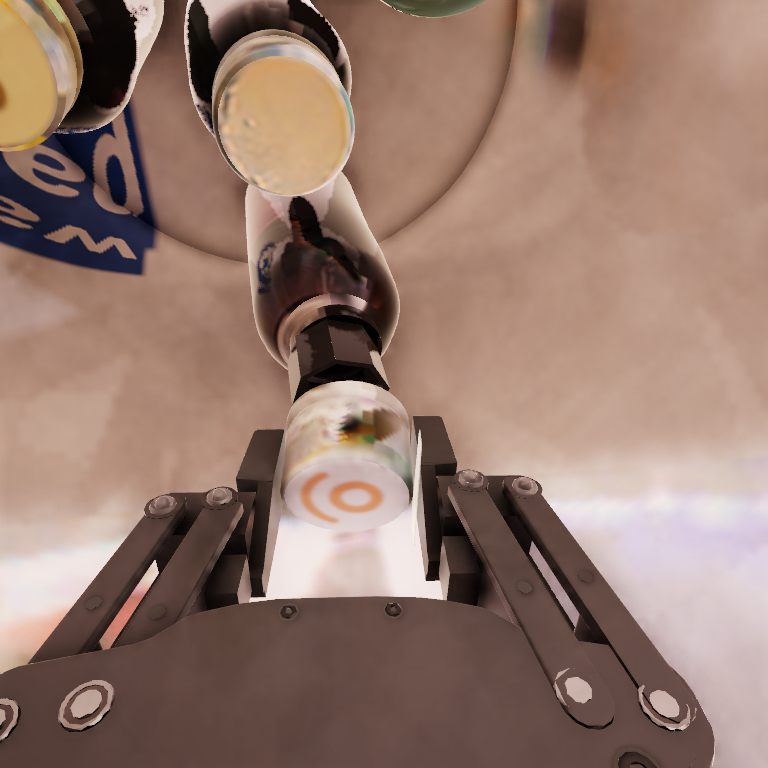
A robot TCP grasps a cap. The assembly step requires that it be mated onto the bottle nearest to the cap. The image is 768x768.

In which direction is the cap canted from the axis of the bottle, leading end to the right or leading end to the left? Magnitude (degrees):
right, 10 degrees

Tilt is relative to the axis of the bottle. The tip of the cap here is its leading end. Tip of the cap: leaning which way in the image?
Right

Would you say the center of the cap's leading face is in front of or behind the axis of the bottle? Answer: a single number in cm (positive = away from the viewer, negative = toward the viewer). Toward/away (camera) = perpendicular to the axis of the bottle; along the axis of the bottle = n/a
-0.03
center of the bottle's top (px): (341, 396)
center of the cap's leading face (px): (348, 427)
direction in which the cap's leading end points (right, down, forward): [-0.03, -0.69, 0.73]
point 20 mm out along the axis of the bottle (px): (353, 454)
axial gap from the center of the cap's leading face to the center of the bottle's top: 1.14 cm
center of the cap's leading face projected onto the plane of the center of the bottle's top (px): (342, 396)
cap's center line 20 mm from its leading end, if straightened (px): (362, 492)
